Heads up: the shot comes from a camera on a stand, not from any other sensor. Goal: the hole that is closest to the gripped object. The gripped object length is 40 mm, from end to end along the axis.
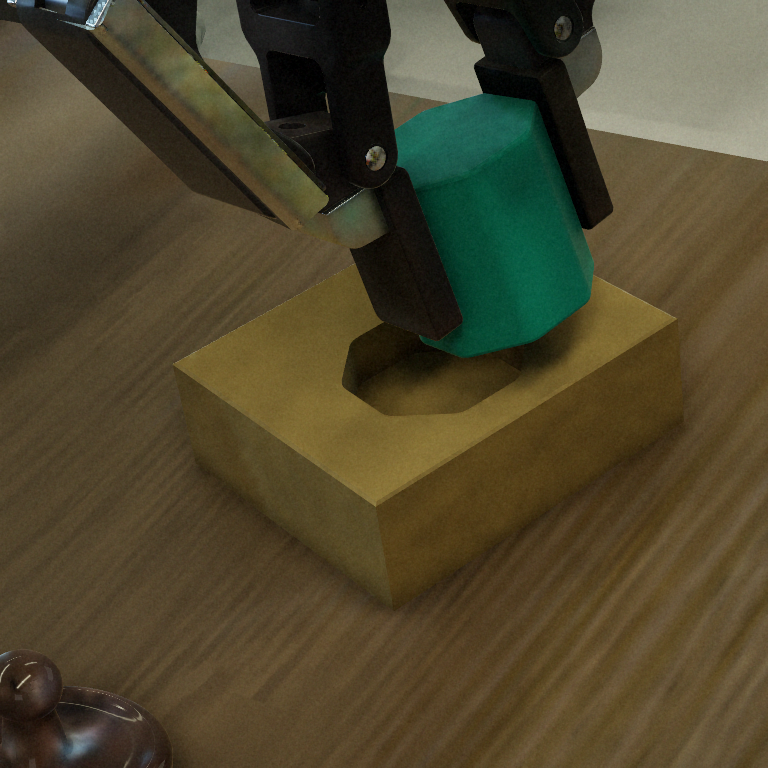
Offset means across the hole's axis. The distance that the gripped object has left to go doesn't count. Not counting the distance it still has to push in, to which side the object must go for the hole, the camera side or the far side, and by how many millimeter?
To the camera side, 2 mm.
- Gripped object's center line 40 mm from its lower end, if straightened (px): (489, 138)
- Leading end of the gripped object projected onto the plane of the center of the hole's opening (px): (513, 342)
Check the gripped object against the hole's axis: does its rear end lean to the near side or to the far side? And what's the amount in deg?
Far side, 6 degrees
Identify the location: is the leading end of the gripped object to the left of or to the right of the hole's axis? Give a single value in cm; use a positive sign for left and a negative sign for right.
-1.7
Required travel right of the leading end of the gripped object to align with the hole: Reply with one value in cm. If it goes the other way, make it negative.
-1.7
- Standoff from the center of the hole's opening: 1.0 cm
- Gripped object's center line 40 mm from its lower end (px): (446, 139)
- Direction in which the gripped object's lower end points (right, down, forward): [0.34, 0.81, 0.48]
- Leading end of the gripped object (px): (508, 303)
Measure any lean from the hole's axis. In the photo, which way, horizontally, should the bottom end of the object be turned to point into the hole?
Left
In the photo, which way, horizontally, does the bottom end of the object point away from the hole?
Right
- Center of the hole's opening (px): (433, 358)
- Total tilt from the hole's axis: 14 degrees
